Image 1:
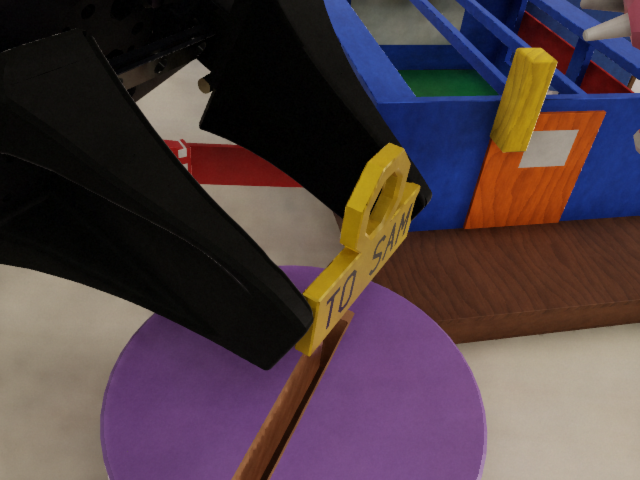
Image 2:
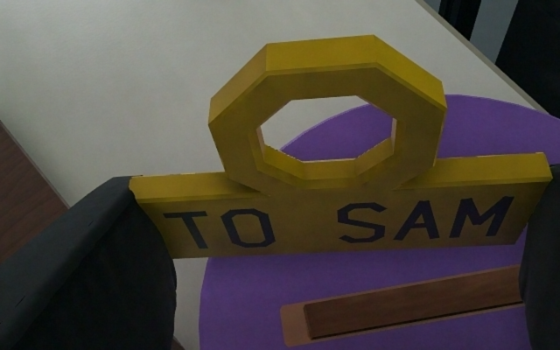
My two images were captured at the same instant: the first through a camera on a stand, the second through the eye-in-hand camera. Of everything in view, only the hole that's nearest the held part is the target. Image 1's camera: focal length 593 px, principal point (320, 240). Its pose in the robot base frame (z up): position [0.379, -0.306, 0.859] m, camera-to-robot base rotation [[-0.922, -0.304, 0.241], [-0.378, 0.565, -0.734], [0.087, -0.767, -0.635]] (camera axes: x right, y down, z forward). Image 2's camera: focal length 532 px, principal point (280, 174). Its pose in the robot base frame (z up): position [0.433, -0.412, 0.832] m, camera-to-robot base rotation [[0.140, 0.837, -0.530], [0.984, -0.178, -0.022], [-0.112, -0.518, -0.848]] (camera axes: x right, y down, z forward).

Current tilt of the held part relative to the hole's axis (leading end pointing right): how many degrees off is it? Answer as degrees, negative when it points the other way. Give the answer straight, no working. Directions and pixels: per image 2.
1
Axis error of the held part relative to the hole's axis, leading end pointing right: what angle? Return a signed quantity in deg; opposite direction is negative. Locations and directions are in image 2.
1
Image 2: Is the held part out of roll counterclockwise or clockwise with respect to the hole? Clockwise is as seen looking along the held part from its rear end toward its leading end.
clockwise
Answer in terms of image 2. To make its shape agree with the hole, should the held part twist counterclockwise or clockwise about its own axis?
counterclockwise
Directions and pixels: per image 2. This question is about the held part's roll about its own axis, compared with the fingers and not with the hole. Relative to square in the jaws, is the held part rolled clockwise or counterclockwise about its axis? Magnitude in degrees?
0 deg
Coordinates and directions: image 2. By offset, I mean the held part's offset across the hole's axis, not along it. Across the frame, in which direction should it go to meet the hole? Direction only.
right
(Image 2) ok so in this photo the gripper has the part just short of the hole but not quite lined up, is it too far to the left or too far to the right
too far to the left
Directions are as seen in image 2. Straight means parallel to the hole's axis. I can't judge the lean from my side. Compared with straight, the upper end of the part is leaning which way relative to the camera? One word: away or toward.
away
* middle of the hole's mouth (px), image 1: (298, 390)
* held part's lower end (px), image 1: (356, 286)
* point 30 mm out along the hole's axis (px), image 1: (308, 302)
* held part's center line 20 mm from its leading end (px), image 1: (371, 221)
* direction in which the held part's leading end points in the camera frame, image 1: [-0.12, 0.76, 0.64]
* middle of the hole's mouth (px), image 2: (455, 296)
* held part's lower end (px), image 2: (334, 240)
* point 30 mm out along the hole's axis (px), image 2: (496, 216)
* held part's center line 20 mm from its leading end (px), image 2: (328, 162)
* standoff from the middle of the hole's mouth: 0.0199 m
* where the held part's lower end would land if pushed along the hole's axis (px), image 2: (337, 287)
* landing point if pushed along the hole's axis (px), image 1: (347, 341)
